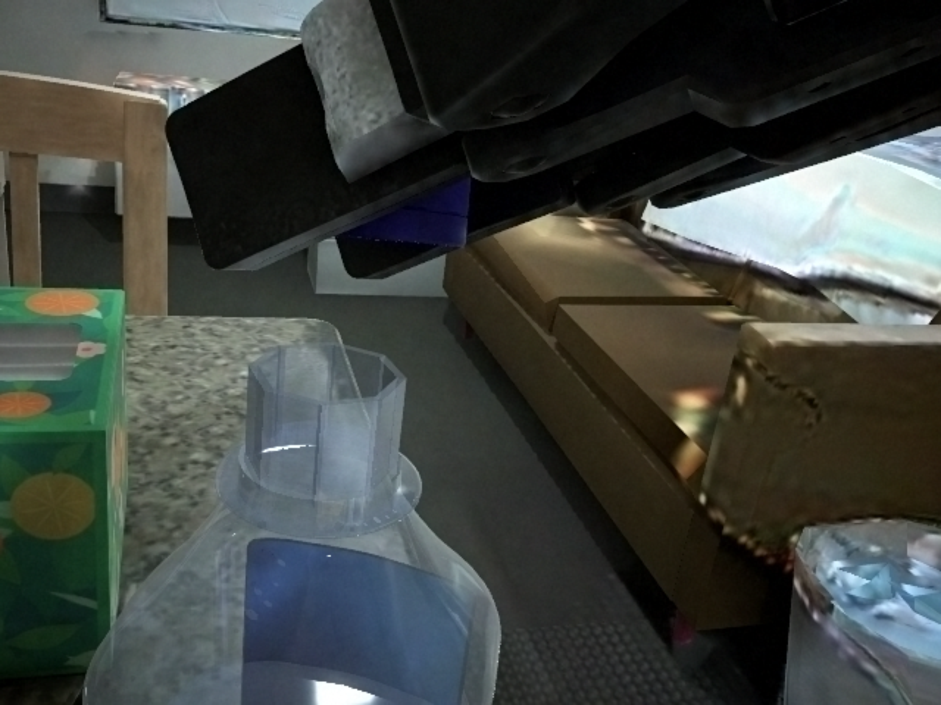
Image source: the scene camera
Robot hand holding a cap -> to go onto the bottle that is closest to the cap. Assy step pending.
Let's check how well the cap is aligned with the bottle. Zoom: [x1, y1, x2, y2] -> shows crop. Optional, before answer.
[60, 70, 470, 480]
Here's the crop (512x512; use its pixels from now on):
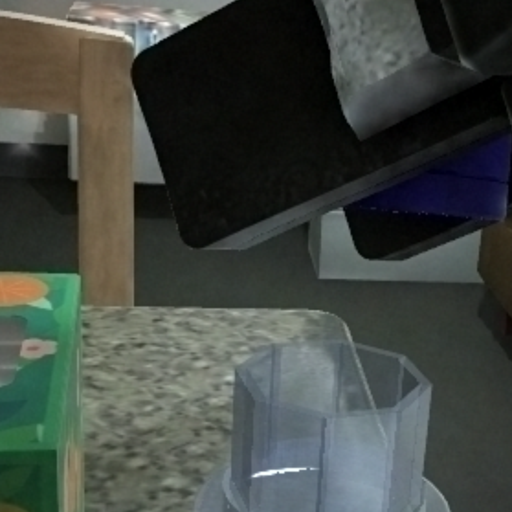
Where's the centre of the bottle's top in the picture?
(334, 376)
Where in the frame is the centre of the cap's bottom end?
(375, 209)
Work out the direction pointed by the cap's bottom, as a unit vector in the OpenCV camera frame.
[-0.09, 0.99, 0.10]
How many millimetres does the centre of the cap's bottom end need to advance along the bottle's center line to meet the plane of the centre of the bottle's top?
23 mm
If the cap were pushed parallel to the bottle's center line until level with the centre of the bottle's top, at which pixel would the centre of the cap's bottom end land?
(361, 391)
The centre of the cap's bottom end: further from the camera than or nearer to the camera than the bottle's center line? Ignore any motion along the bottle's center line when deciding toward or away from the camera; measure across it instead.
Nearer
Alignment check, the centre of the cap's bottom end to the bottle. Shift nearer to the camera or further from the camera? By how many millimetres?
Further, 4 mm
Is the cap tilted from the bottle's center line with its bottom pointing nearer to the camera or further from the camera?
Nearer
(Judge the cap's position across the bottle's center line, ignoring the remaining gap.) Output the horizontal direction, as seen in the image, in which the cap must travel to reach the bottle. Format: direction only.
left
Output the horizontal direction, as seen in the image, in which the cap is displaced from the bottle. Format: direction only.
right
